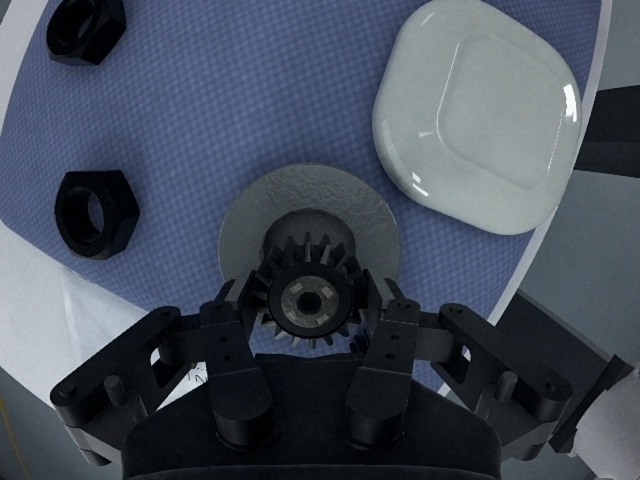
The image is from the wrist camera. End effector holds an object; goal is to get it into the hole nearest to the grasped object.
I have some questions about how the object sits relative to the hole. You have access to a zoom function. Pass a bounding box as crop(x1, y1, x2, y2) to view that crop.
crop(220, 170, 420, 370)
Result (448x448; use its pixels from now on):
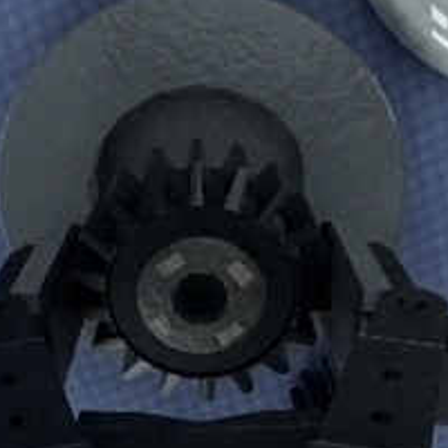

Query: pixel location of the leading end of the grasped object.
[201, 253]

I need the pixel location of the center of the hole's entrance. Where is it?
[199, 197]

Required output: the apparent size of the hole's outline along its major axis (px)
223

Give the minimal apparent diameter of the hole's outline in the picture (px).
213

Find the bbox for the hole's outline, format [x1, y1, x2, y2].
[89, 85, 311, 299]

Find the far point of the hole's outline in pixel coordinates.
[197, 300]

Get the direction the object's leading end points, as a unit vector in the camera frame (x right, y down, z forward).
[-0.03, -0.25, 0.97]

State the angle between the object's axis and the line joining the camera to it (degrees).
22

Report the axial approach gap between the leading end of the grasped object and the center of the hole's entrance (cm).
1.81

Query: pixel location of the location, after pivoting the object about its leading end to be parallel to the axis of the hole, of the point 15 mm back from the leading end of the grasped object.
[201, 281]

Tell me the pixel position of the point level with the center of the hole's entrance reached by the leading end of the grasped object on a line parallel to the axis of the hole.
[202, 226]

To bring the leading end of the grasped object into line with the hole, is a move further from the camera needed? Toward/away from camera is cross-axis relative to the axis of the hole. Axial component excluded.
No

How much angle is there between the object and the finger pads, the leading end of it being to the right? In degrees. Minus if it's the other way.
0

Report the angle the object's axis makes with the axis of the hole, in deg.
1
